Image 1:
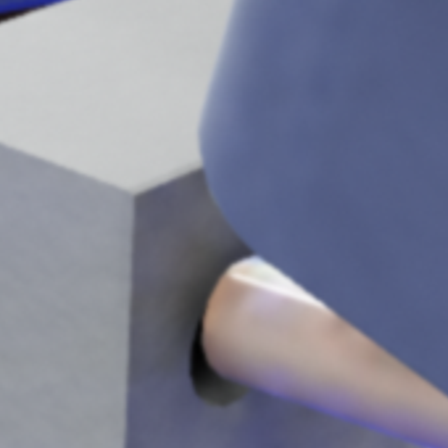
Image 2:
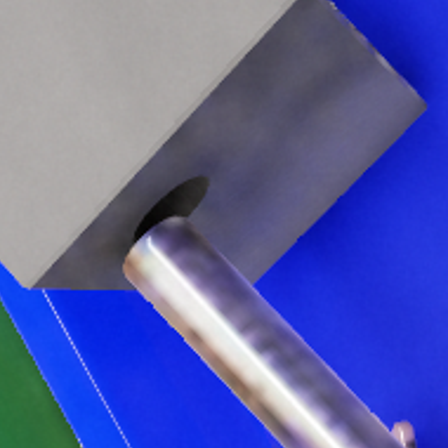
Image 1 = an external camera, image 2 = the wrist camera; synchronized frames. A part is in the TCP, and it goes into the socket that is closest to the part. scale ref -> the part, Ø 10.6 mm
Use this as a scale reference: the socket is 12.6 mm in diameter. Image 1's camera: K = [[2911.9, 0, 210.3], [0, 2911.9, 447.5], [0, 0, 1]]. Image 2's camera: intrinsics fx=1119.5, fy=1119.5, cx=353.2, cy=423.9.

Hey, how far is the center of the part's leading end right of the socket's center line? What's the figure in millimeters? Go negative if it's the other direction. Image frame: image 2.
-4.5
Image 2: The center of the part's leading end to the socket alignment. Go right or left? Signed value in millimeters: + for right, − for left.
+4.5
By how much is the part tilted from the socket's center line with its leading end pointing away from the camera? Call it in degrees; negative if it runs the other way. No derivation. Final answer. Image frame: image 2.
+2
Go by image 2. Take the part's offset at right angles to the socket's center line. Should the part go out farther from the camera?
Yes
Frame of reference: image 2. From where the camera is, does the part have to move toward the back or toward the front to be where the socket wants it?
back
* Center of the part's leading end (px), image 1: (237, 315)
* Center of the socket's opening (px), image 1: (236, 338)
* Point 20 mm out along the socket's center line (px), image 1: (422, 412)
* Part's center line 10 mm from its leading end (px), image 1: (333, 347)
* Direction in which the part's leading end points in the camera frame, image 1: [-0.79, -0.29, 0.54]
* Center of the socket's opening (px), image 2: (171, 211)
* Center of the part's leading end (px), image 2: (154, 244)
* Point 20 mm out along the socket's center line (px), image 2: (274, 325)
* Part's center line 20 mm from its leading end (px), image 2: (261, 358)
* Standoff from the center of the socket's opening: 2.7 mm
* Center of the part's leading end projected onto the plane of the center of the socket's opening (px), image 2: (139, 229)
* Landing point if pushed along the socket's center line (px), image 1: (213, 305)
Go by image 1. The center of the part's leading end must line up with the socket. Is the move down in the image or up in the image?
Down
